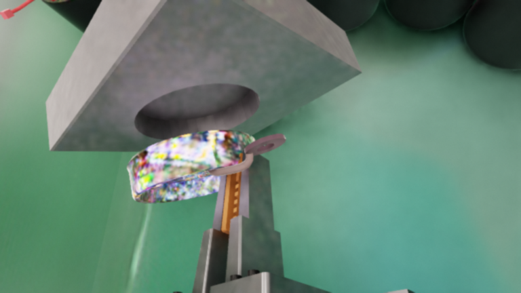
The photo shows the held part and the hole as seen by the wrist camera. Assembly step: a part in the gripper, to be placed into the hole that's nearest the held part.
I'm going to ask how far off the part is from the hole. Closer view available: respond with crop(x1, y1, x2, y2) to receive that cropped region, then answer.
crop(40, 0, 320, 280)
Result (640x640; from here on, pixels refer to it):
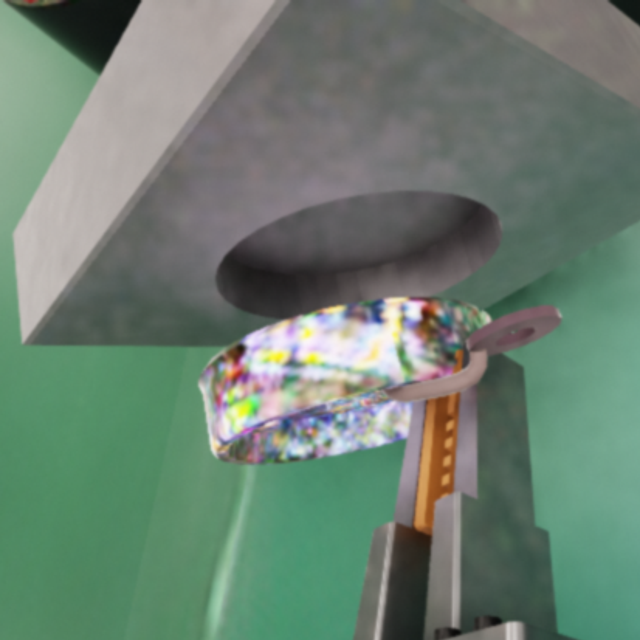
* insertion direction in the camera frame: [-0.27, -0.93, 0.26]
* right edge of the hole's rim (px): (501, 239)
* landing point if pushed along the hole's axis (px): (336, 273)
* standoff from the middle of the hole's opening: 22.5 mm
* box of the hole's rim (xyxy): [216, 190, 502, 320]
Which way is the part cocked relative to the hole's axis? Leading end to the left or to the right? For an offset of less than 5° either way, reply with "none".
none
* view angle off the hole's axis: 66.4°
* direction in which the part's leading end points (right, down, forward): [-0.26, -0.92, 0.27]
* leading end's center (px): (353, 351)
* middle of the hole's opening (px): (367, 266)
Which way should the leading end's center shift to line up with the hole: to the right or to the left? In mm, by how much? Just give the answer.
right, 8.6 mm
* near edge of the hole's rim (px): (355, 195)
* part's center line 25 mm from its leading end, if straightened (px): (374, 444)
